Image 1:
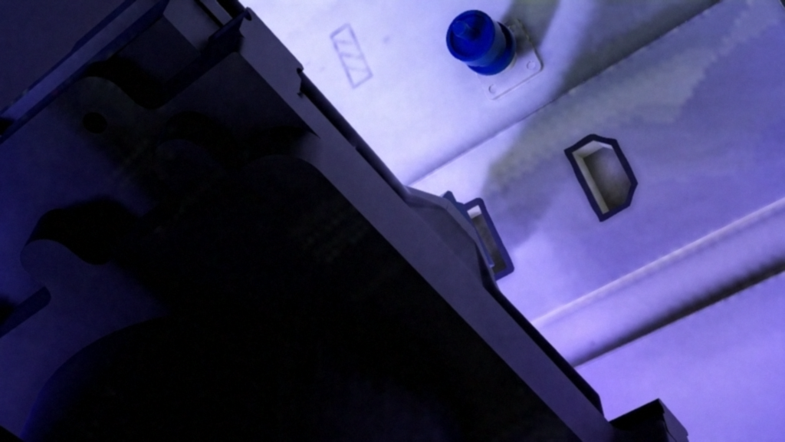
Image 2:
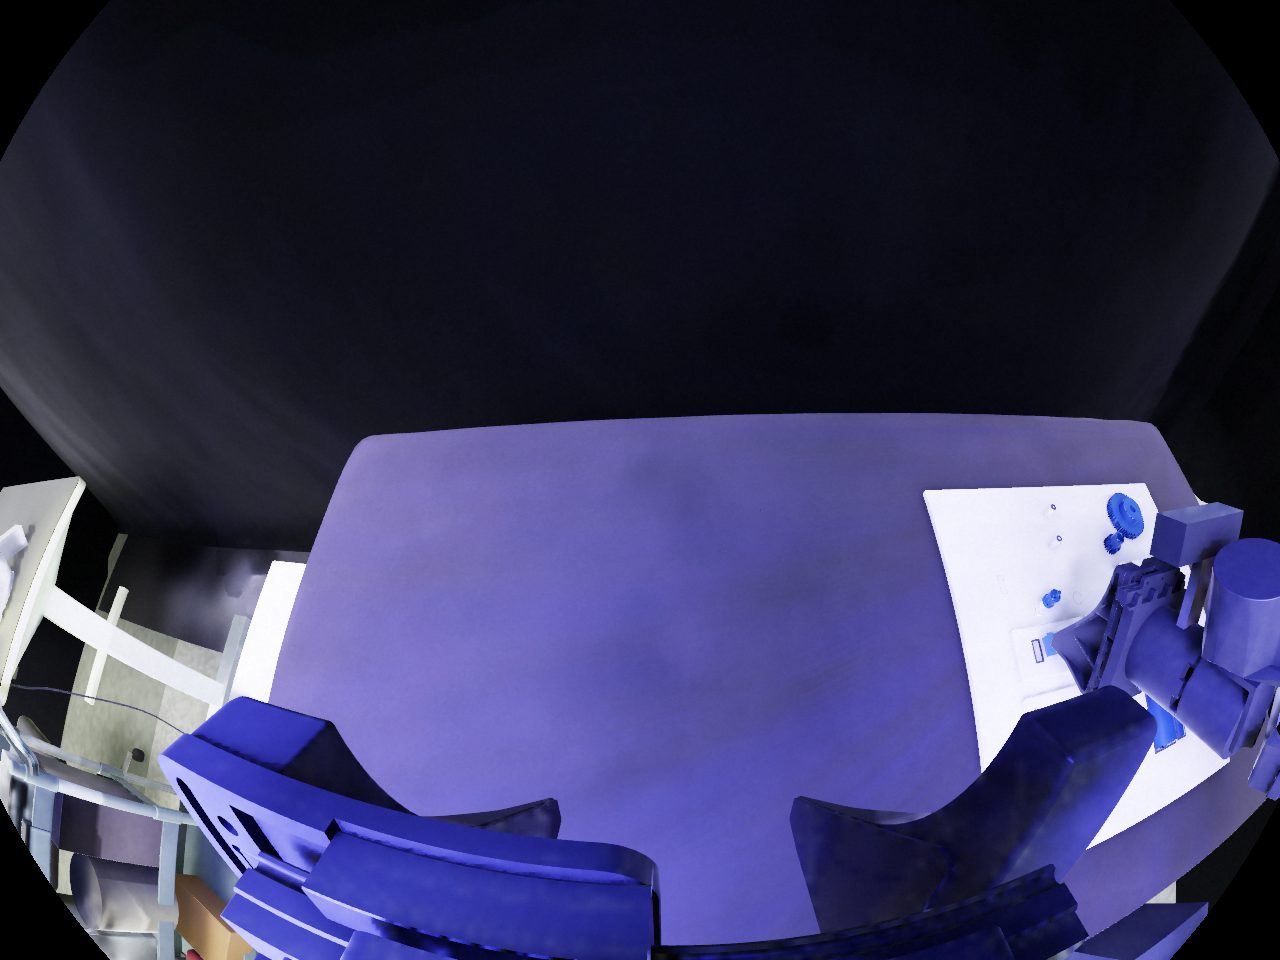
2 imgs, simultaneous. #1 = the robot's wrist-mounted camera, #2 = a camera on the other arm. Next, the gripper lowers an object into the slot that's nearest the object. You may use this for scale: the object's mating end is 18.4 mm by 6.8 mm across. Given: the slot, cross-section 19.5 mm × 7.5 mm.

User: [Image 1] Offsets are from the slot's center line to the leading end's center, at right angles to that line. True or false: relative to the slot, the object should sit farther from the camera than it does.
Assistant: True
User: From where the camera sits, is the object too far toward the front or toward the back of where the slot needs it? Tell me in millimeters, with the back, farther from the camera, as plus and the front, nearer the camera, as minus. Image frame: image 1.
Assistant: -2 mm
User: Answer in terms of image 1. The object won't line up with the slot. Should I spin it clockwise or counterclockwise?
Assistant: Spin it 3° clockwise.
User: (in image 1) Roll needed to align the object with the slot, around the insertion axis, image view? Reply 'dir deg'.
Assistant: cw 3
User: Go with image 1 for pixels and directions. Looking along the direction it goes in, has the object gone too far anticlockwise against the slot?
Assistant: Yes
